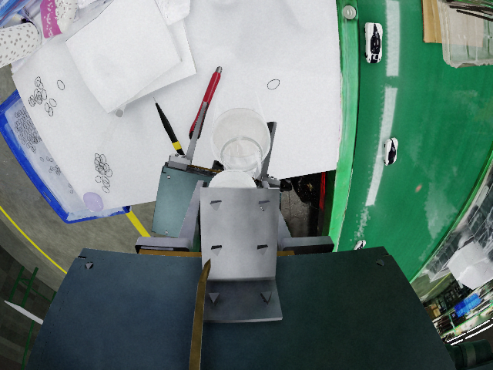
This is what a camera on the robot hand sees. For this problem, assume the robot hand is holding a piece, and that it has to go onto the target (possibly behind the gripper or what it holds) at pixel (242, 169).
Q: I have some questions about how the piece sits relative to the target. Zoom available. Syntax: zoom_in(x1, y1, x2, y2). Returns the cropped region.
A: zoom_in(170, 120, 280, 230)
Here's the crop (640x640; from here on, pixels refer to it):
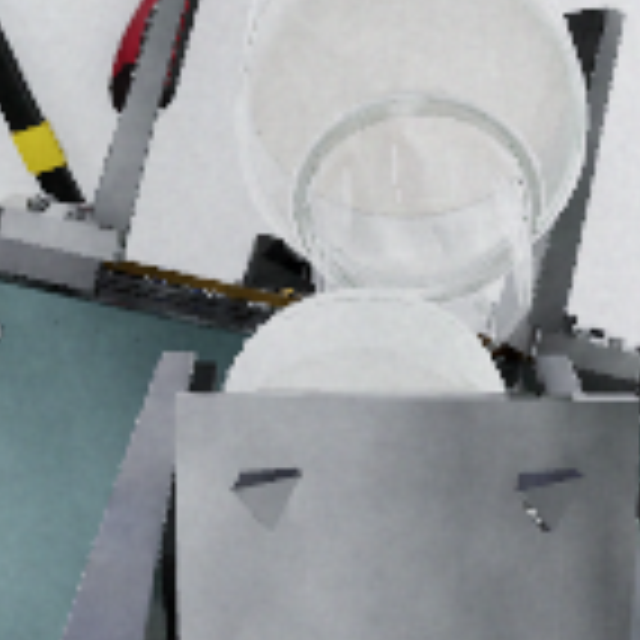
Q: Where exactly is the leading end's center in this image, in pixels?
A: (363, 416)
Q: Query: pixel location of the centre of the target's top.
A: (423, 287)
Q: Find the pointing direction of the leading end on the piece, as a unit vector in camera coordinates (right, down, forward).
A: [-0.07, -0.46, 0.89]
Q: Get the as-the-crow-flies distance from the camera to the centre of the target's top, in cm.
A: 19.9 cm
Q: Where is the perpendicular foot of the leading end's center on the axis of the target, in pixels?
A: (432, 403)
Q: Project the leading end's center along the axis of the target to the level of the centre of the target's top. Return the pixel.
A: (361, 300)
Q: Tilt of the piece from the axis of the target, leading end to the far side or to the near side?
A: Far side
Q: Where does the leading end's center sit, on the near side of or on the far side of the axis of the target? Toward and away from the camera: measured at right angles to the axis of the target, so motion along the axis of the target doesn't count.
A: Far side
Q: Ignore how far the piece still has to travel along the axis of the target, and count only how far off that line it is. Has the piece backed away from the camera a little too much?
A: Yes
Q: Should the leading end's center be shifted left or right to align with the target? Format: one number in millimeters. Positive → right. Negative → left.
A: 9
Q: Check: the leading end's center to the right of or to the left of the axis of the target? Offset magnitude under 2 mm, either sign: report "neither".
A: Left
